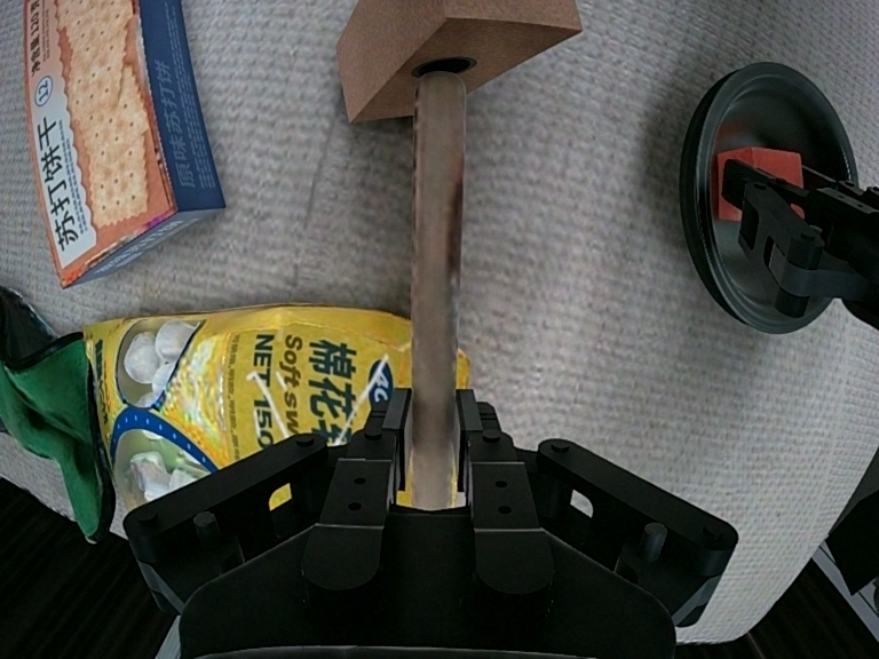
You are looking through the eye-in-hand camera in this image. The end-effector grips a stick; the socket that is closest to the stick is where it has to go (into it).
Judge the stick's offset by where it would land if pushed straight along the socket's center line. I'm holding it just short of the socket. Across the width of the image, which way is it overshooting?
To the left.
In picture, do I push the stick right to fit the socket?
Yes
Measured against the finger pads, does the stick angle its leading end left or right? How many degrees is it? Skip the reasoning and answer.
0°
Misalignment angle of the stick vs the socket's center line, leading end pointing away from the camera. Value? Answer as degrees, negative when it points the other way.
2
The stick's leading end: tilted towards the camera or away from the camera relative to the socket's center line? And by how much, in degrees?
2° away
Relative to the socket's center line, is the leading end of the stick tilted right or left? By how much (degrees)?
12° right
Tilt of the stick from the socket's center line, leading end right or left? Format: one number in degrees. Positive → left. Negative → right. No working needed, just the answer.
-12
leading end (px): (440, 76)
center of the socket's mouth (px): (444, 68)
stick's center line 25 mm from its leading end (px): (439, 147)
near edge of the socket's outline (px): (442, 60)
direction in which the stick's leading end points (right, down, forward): [0.02, -0.96, -0.27]
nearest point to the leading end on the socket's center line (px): (445, 74)
